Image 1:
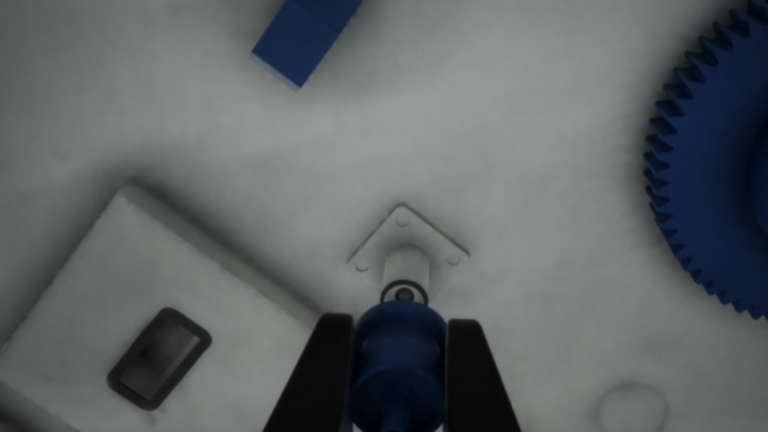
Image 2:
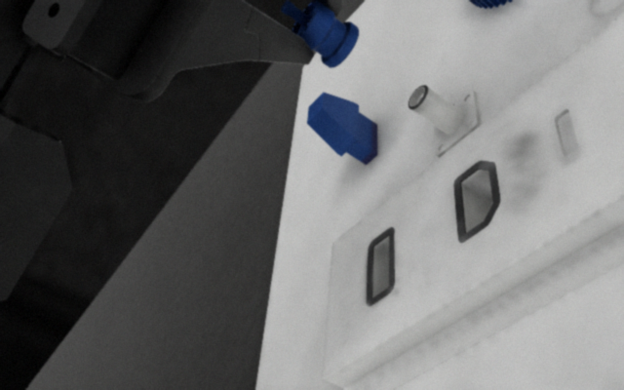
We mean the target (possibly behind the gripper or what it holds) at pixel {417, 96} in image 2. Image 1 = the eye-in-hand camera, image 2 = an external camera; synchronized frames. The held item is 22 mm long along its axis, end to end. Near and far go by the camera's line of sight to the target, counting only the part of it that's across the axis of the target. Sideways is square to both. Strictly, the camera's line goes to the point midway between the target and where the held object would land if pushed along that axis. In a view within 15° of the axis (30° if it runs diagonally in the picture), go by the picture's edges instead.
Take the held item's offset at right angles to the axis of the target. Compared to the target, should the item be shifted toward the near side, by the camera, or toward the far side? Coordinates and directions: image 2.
Toward the near side, 7.6 mm.
